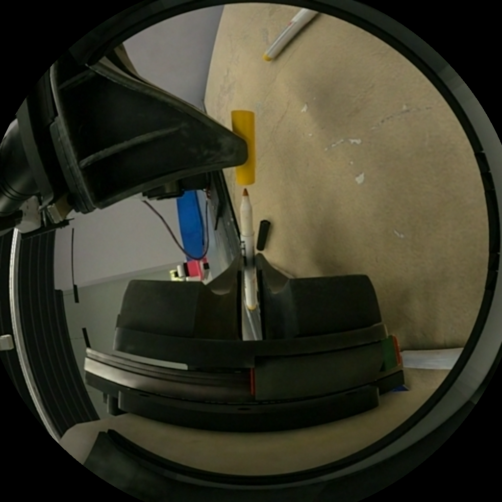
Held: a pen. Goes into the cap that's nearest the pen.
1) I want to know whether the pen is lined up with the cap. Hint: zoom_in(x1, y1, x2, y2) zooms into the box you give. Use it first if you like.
zoom_in(210, 130, 310, 230)
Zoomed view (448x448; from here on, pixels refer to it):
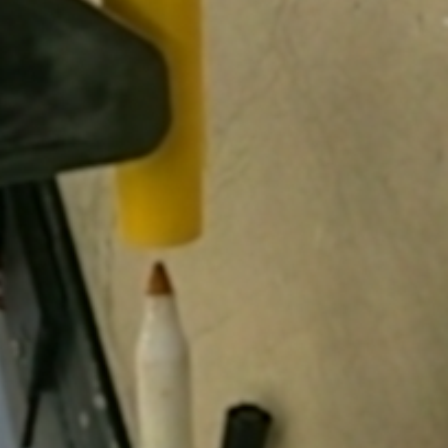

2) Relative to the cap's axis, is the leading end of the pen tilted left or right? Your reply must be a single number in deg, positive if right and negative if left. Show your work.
Leading end at (158, 261)
20 mm back along its center line: (165, 385)
If it were straight, that would be at (165, 386)
The difference has a component of 0.3 px left
At about 6.83 px/mm, that's 0.3 / 6.83 = 0.0 mm
Its rear end leans asin(0.0 / 20) = 0° that way
Answer: 0

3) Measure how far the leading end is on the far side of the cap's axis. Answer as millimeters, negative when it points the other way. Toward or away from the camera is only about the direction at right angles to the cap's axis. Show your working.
Leading end at (158, 261), cap at (162, 233)
Gap along the axis ≈ 4.9 mm
Pushed straight in, it lands at (157, 227)
Its miss has a component of 6.3 px to the far side
Scale that way ≈ 2.7 px/mm
Offset = 6.3 / 2.7 = 2.3 mm
Answer: 2.3

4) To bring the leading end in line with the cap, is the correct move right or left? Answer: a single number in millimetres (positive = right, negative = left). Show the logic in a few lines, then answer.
Leading end at (158, 261), cap at (162, 233)
Gap along the axis ≈ 4.9 mm
Pushed straight in, it lands at (157, 227)
Its miss has a component of 4.6 px left
Scale that way ≈ 7.71 px/mm
Offset = 4.6 / 7.71 = 0.6 mm
Answer: 0.6

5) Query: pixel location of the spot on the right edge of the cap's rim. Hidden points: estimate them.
(198, 231)

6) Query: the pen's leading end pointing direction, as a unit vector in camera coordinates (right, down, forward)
[-0.03, -0.73, -0.68]

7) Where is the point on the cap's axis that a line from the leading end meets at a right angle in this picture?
(163, 267)
